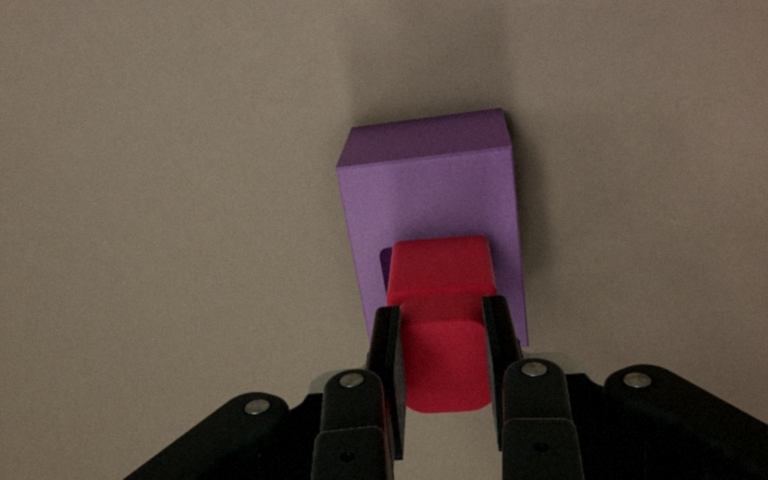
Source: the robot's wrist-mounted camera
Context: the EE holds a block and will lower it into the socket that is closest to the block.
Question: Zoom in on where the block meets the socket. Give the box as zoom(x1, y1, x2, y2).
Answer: zoom(290, 150, 570, 430)
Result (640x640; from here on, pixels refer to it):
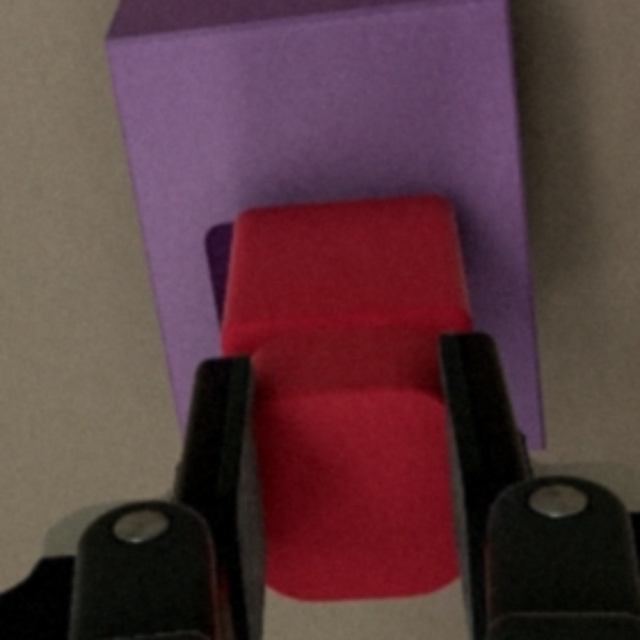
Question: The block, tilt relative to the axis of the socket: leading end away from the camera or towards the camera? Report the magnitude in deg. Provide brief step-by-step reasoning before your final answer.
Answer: Leading end at (350, 300)
50 mm back along its center line: (355, 476)
If it were straight, that would be at (349, 511)
The difference has a component of 33.7 px towards the camera
At about 7.21 px/mm, that's 33.7 / 7.21 = 4.7 mm
Its rear end leans asin(4.7 / 50) = 5° that way, so its leading end points away from the camera
Answer: 5° away
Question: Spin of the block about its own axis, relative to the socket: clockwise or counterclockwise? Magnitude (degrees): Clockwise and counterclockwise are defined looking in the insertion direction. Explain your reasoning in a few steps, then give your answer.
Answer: Across its leading end, its midline runs from (243, 307) to (458, 292)
Matched to the socket, that would run from (243, 312) to (458, 288)
So it's rolled about 2° clockwise
Answer: 2° clockwise
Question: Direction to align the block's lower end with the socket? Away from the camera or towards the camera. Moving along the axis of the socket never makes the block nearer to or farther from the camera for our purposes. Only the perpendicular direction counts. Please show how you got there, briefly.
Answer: Leading end at (350, 300), socket at (324, 310)
Gap along the axis ≈ 3.8 mm
Pushed straight in, it lands at (350, 287)
Its miss has a component of 23.2 px towards the camera
Scale that way ≈ 6.04 px/mm
Offset = 23.2 / 6.04 = 3.8 mm
Answer: Away
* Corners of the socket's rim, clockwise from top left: (201, 225), (421, 202), (442, 391), (234, 410)
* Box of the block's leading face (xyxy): [232, 191, 464, 403]
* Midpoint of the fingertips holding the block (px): (350, 418)
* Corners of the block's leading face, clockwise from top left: (232, 207), (452, 191), (464, 390), (253, 403)
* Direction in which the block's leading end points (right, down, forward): [0.07, -0.35, 0.94]
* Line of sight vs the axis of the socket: 29°
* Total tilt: 5°
